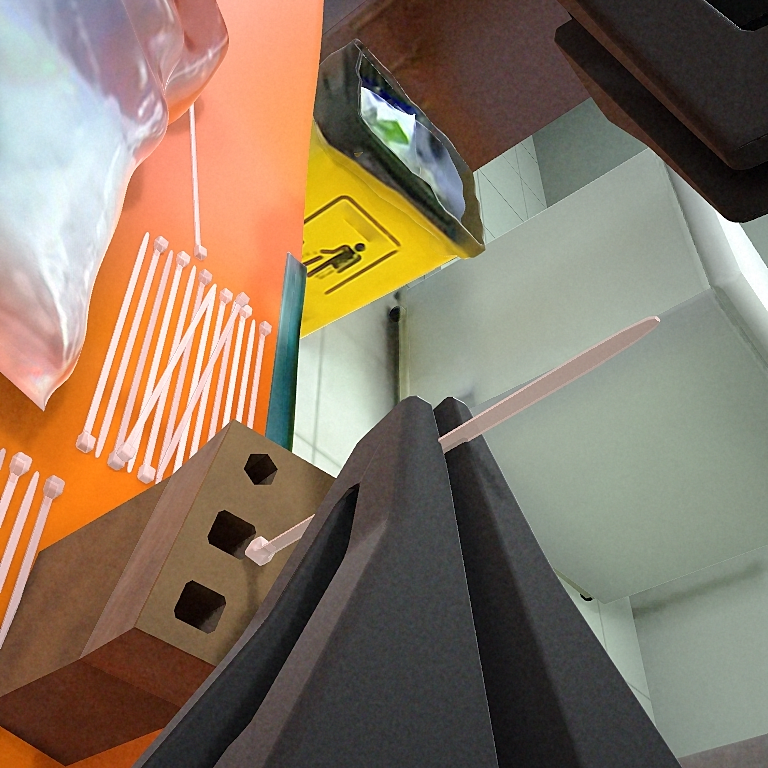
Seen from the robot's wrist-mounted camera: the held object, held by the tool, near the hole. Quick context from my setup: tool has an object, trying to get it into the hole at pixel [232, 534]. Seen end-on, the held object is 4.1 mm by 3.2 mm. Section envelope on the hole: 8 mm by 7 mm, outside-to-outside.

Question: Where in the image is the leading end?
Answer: (255, 553)
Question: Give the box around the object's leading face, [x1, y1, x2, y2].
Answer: [242, 540, 269, 567]
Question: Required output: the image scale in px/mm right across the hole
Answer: 5.3
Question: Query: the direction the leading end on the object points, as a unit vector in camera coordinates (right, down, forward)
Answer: [-0.50, 0.38, 0.78]
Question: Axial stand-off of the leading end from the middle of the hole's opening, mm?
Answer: 1 mm
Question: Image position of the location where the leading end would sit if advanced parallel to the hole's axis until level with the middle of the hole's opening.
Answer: (253, 555)
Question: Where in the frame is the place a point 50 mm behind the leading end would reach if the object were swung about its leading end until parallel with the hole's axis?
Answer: (402, 467)
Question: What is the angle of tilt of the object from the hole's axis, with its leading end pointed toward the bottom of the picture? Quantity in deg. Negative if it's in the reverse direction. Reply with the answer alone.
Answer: 0
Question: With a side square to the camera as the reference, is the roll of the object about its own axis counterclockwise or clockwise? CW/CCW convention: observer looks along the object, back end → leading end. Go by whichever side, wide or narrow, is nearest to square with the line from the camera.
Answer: Counterclockwise
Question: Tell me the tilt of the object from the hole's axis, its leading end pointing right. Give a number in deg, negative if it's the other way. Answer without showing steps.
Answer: +1
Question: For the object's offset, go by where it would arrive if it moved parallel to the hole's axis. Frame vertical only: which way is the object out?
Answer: Toward the bottom
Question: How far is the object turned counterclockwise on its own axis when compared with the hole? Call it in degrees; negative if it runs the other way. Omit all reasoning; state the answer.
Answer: -10
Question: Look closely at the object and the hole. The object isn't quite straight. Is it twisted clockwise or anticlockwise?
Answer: clockwise
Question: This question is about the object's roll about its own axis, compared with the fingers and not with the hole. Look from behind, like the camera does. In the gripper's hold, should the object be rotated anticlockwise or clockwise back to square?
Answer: It should be rotated anticlockwise by 12 degrees.
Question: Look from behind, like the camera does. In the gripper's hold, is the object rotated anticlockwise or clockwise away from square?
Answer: It's rotated clockwise by 12 degrees.
